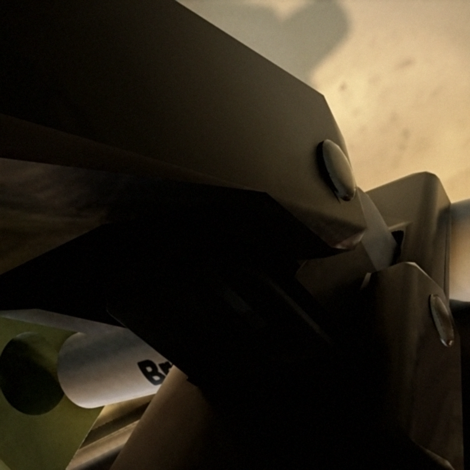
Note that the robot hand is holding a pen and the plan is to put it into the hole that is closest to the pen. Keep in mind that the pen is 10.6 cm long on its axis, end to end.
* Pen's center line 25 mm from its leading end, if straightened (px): (167, 345)

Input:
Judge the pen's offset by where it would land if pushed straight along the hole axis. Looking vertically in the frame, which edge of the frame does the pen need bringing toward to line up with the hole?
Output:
The top edge

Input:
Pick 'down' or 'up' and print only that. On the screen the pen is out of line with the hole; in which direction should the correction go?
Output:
up
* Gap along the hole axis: 8.3 mm
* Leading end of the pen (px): (87, 369)

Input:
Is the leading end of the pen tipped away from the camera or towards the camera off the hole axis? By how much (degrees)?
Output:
1.3° away

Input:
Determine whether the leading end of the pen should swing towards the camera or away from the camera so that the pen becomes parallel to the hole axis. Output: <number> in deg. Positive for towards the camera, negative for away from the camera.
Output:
1.3
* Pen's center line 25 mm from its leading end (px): (166, 345)

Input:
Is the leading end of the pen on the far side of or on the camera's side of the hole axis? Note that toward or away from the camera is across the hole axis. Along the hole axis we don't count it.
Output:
Far side

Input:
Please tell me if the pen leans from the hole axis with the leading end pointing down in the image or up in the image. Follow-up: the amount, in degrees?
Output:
0.4° down
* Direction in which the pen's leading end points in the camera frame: [-0.80, 0.33, 0.50]
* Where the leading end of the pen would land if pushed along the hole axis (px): (64, 376)
